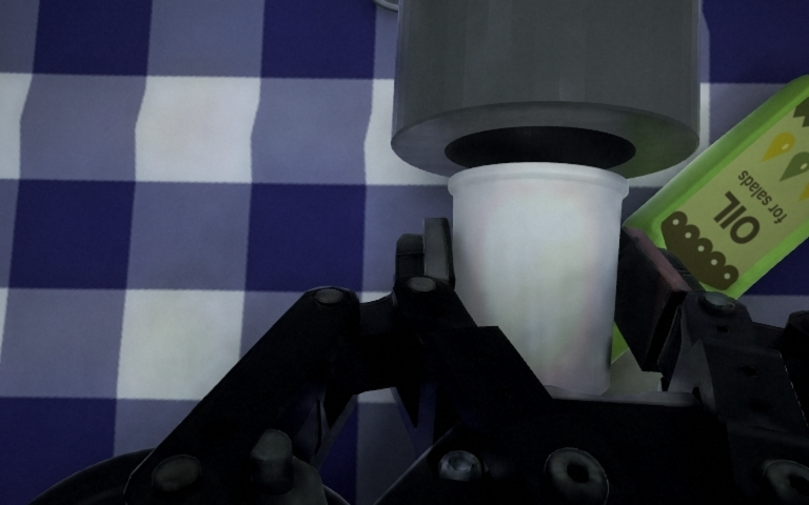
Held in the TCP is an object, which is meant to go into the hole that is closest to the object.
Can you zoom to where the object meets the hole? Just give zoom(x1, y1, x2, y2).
zoom(300, 100, 680, 480)
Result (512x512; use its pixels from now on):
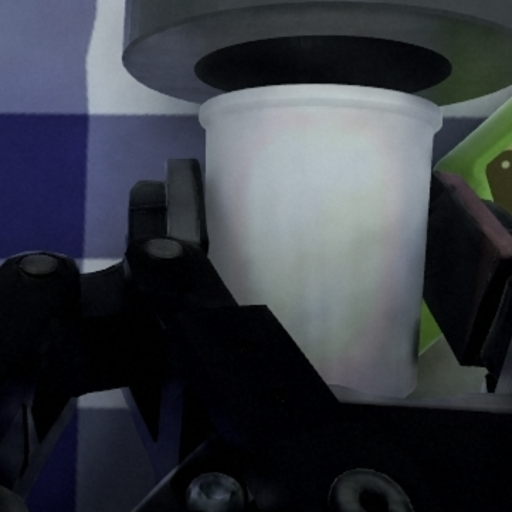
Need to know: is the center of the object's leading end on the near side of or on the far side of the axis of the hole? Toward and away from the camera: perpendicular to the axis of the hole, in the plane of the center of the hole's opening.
Far side
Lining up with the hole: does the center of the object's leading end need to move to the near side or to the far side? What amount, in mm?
7.9 mm to the near side
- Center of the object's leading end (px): (317, 113)
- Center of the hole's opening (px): (318, 73)
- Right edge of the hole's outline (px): (450, 73)
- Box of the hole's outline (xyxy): [193, 35, 452, 102]
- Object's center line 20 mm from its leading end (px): (313, 216)
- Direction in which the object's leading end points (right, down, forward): [0.06, -0.99, 0.11]
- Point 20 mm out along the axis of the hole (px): (315, 180)
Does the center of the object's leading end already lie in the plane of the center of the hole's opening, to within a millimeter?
No
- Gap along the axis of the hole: 5.8 mm
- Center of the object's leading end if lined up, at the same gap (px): (317, 104)
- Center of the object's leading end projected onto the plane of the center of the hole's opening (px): (318, 84)
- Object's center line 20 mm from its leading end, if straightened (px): (313, 216)
